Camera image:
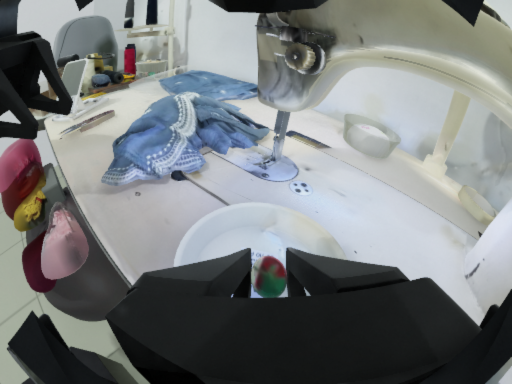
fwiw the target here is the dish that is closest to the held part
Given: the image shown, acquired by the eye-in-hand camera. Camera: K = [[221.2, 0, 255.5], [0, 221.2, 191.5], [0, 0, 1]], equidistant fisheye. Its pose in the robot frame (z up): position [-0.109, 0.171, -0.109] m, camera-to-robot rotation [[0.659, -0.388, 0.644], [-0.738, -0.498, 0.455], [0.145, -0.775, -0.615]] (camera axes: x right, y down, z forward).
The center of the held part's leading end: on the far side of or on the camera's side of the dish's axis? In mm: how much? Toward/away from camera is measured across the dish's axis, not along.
12.1 mm to the camera's side

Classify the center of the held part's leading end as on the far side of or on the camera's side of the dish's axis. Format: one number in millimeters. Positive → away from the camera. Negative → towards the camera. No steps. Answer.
-12.1

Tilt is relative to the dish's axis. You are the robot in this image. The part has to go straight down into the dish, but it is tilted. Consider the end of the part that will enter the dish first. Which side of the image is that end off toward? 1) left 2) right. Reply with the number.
2

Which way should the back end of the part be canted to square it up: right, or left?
It should be canted right.

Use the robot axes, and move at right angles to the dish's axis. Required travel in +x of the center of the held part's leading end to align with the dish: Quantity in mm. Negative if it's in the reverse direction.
9.9

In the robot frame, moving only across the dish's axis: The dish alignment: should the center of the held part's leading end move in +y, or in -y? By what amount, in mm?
7.5 mm +y

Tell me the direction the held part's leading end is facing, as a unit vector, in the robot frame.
[0.23, -0.06, -0.97]

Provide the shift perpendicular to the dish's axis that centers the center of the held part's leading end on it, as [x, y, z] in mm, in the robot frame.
[9.9, 7.5, 0.0]

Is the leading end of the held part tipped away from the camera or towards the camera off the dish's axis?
Away

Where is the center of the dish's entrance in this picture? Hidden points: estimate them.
[268, 263]

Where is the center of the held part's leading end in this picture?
[268, 279]

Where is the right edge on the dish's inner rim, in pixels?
[348, 289]

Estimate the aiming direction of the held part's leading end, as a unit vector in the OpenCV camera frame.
[0.05, 0.70, 0.72]

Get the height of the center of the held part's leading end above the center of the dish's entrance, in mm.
3.2

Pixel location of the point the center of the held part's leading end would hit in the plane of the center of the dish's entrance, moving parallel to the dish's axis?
[267, 282]

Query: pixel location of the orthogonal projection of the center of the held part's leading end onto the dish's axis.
[269, 260]
